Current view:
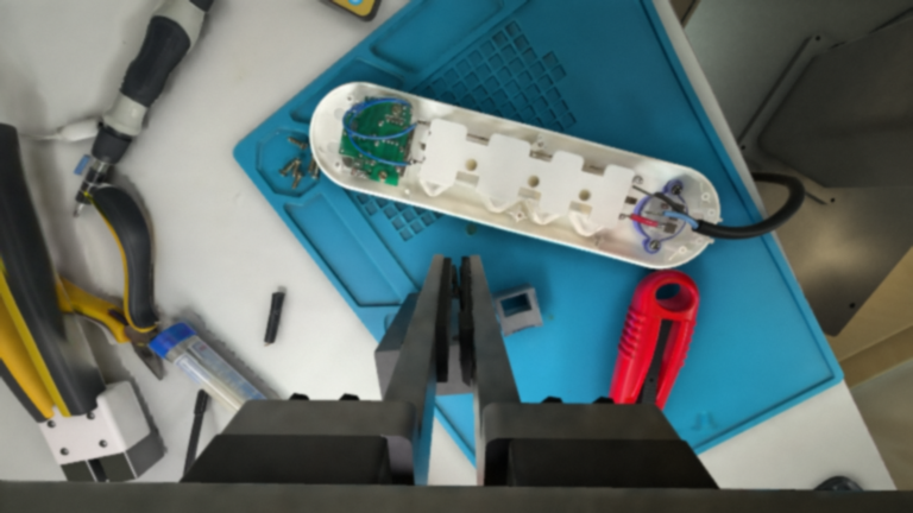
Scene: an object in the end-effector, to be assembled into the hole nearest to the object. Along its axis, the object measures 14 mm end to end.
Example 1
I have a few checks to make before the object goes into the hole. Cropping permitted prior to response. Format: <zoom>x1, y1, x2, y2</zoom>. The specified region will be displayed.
<zoom>420, 230, 550, 360</zoom>
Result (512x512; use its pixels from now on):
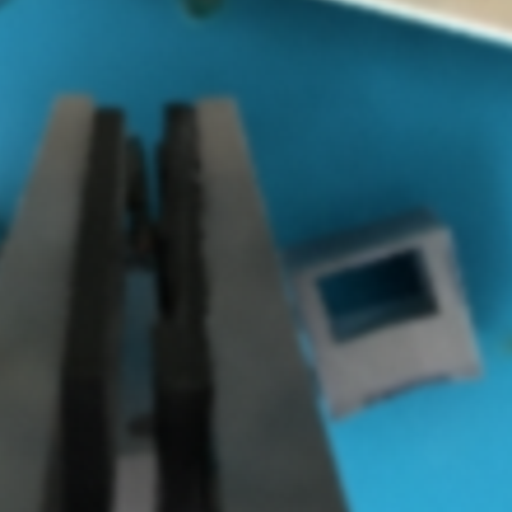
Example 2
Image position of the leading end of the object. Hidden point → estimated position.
(146, 270)
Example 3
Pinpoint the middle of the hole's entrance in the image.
(159, 424)
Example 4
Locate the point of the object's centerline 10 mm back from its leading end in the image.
(135, 175)
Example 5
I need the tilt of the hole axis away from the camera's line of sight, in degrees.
65
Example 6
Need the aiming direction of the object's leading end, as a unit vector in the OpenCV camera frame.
[0.11, 0.98, 0.19]
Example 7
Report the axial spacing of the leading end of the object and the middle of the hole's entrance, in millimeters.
15.8
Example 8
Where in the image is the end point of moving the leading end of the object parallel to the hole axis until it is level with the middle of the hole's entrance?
(162, 415)
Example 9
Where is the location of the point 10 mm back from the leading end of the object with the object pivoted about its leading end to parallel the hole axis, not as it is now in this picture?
(135, 175)
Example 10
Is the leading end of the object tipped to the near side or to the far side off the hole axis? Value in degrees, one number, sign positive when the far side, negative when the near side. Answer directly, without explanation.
0
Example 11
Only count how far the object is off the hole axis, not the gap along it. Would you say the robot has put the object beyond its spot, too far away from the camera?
Yes
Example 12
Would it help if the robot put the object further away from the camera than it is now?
No
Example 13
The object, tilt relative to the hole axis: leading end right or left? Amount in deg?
0 deg
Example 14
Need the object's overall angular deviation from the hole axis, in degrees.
0
